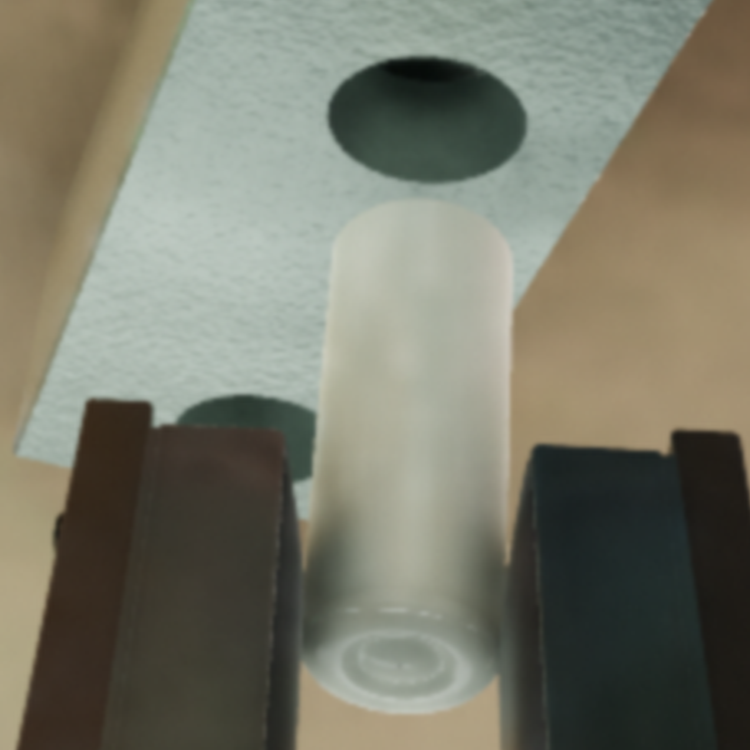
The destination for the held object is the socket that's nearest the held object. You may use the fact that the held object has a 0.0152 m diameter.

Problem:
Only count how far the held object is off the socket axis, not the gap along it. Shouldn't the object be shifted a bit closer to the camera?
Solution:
Yes
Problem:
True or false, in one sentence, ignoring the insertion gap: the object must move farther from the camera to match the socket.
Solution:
False, it must not move farther from the camera.
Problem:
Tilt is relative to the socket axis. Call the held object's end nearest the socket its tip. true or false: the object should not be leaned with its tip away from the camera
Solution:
true
